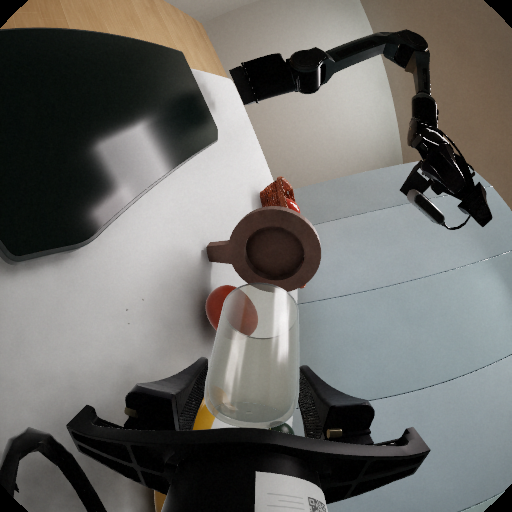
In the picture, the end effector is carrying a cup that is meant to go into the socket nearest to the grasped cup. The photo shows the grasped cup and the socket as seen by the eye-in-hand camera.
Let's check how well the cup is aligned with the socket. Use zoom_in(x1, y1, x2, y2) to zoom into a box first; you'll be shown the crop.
zoom_in(130, 150, 420, 440)
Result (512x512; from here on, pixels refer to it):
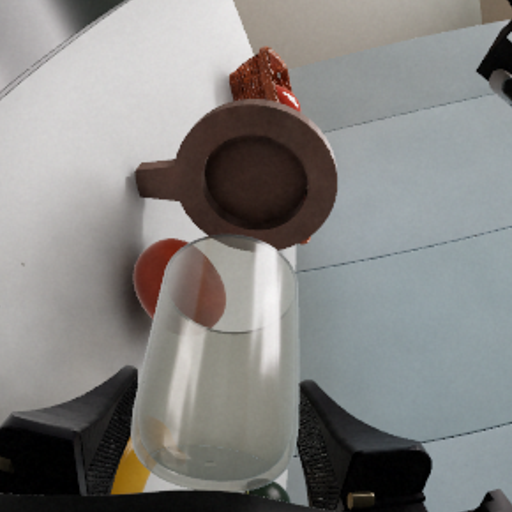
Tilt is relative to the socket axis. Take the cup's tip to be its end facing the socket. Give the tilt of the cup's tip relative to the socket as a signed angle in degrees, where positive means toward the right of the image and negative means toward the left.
-6°
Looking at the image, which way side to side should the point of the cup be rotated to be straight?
Right
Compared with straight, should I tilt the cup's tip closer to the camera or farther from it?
Closer to the camera.
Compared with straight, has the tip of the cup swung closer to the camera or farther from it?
farther
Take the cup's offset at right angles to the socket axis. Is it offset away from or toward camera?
Away
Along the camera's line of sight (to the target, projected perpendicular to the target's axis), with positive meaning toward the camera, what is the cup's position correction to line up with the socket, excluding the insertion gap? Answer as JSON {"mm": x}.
{"mm": 15}
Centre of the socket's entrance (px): (253, 185)
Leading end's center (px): (230, 288)
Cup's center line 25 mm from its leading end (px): (226, 324)
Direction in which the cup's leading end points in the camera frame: [0.08, -0.47, 0.88]
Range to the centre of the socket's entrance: 27.2 cm
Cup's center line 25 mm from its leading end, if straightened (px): (220, 323)
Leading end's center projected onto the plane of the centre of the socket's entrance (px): (252, 205)
